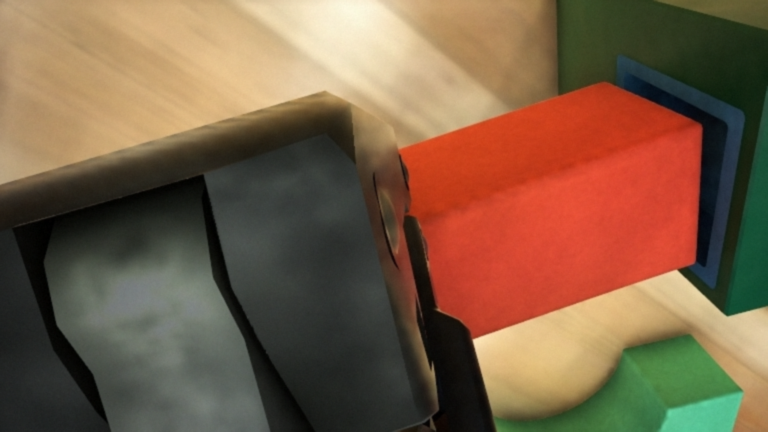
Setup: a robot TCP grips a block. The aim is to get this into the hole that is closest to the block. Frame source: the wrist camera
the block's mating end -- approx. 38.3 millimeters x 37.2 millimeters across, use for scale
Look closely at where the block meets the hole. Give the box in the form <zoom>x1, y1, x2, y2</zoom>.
<zoom>280, 0, 700, 420</zoom>
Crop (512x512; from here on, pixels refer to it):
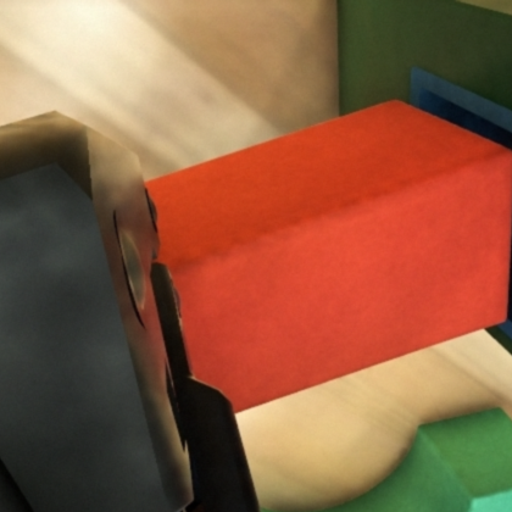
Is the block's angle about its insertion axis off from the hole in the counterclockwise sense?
Yes.
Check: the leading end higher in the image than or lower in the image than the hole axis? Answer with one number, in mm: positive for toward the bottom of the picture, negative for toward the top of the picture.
-0.4
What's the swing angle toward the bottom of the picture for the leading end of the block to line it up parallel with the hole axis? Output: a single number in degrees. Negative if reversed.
4
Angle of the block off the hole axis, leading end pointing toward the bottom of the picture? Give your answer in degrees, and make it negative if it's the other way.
-4
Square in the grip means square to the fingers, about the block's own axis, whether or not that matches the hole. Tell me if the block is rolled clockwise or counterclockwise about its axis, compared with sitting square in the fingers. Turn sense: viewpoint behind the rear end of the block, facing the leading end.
counterclockwise
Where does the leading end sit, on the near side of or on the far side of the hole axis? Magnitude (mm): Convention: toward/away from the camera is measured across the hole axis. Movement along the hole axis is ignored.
far side, 0.1 mm
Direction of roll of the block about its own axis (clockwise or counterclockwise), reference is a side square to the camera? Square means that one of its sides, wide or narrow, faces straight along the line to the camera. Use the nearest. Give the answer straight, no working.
clockwise
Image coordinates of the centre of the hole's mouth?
(466, 201)
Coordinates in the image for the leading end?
(451, 203)
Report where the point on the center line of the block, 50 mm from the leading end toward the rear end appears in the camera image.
(224, 277)
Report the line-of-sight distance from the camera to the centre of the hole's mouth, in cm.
15.3 cm
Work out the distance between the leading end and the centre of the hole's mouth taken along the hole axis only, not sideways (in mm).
3.3 mm
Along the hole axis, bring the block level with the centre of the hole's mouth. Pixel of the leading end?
(466, 199)
